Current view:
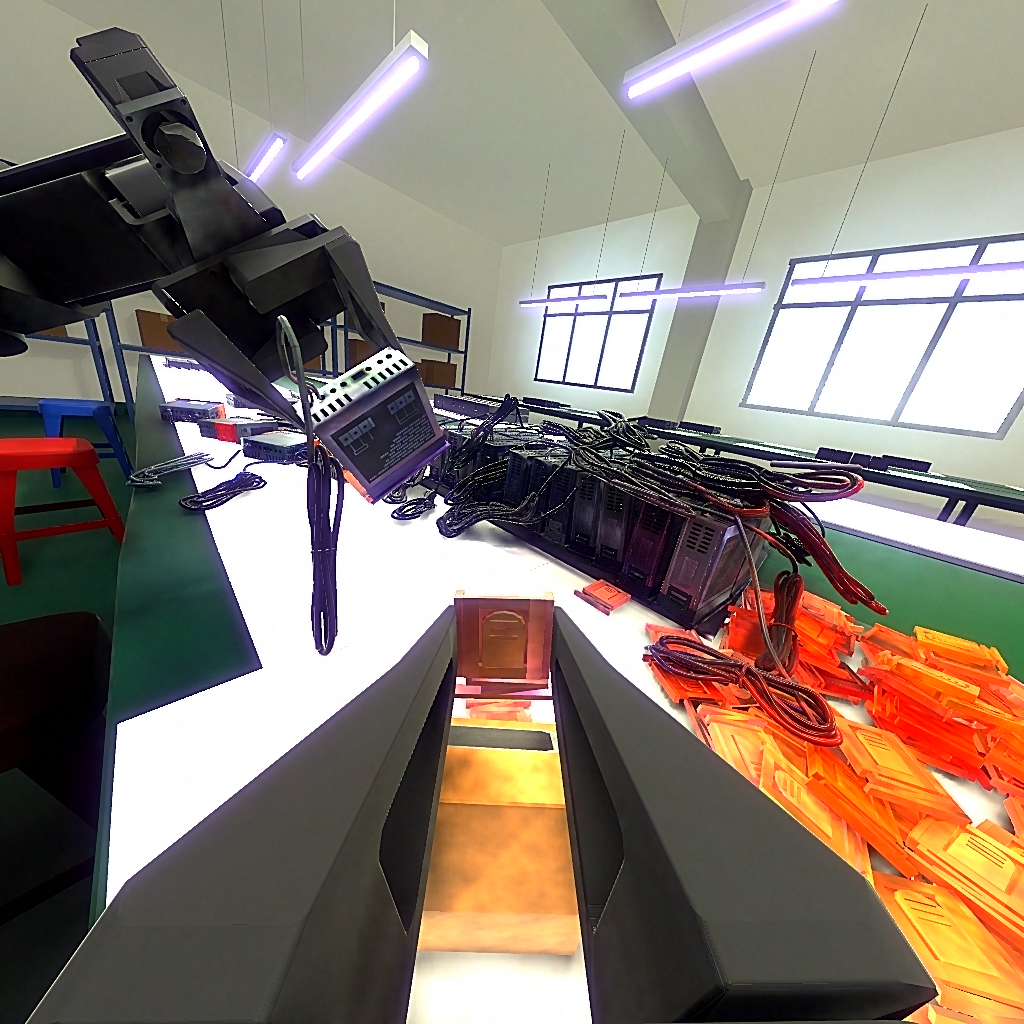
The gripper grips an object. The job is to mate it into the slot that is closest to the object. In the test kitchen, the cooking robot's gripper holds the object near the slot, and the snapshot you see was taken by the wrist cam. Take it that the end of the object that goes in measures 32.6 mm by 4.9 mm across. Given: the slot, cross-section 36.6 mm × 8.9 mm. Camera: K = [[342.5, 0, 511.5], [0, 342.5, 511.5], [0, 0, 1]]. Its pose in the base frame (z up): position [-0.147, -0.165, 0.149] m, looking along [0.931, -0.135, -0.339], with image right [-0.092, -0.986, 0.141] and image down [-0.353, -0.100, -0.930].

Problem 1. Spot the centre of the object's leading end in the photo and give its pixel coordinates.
(502, 694)
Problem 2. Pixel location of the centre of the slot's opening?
(495, 737)
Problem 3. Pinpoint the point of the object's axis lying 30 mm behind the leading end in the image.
(504, 612)
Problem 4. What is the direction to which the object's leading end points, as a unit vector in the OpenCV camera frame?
[-0.03, 0.96, 0.29]
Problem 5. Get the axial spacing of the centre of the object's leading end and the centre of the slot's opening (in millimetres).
15 mm
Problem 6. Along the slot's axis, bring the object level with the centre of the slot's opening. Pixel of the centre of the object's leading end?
(497, 738)
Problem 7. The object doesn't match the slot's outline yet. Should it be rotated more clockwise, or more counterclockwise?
It should be rotated more counterclockwise.
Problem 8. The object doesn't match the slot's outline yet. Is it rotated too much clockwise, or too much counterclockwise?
It's rotated too much clockwise.
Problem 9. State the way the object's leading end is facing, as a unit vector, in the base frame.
[-0.07, -0.11, -0.99]
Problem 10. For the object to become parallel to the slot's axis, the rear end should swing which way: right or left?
right
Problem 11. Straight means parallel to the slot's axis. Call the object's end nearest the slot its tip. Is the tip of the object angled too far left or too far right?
Too far right
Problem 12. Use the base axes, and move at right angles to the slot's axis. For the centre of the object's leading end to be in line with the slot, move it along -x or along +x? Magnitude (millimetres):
0 mm
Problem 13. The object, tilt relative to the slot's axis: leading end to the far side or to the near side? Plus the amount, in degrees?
far side, 14 deg
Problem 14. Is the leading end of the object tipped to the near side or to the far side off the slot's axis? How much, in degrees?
far side, 14 deg
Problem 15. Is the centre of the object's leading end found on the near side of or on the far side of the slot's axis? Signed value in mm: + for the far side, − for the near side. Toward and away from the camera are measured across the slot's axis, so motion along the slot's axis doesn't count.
0
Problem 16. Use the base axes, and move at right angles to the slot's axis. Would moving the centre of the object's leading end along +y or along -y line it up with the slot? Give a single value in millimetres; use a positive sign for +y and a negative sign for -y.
0
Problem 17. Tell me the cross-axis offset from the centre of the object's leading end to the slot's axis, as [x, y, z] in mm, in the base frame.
[0.2, 0.4, -0.1]
